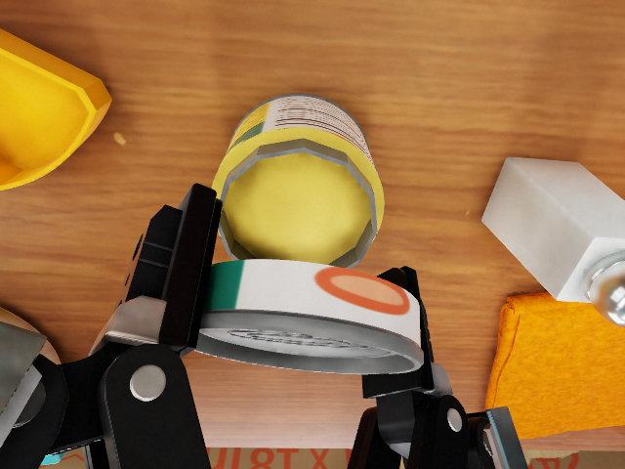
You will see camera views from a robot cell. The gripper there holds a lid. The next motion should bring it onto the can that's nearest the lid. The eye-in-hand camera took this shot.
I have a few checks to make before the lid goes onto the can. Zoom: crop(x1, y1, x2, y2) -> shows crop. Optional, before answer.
crop(70, 79, 460, 469)
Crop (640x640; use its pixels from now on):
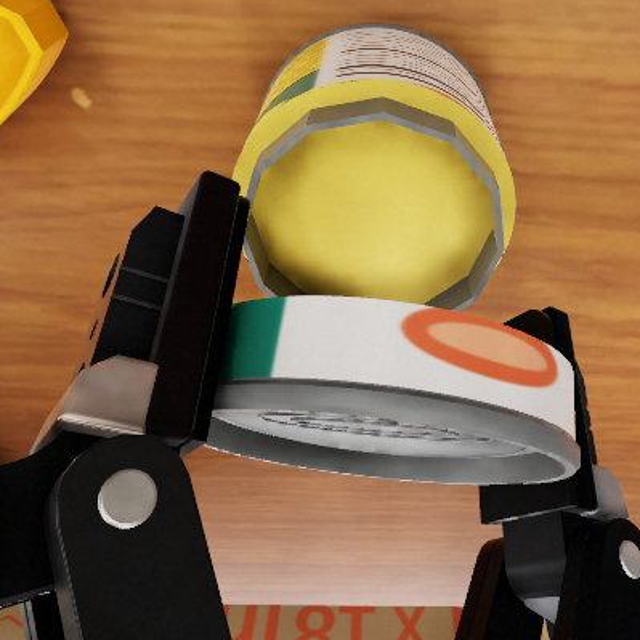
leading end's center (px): (380, 368)
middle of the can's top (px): (372, 240)
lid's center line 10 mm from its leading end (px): (373, 428)
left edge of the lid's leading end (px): (195, 348)
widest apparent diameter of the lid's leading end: 384 px
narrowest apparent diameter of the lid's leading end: 107 px
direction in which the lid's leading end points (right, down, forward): [0.10, -0.89, 0.44]
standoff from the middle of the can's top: 32.8 mm
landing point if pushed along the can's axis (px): (381, 258)
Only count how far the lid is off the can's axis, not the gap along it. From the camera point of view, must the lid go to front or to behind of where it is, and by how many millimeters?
To front, 4.6 mm
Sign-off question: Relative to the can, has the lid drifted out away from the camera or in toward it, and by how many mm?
Out away from the camera, 4.6 mm
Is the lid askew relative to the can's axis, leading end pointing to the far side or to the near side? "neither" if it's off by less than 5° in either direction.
near side
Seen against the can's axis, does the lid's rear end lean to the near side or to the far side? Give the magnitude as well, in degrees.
30° to the far side
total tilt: 31°
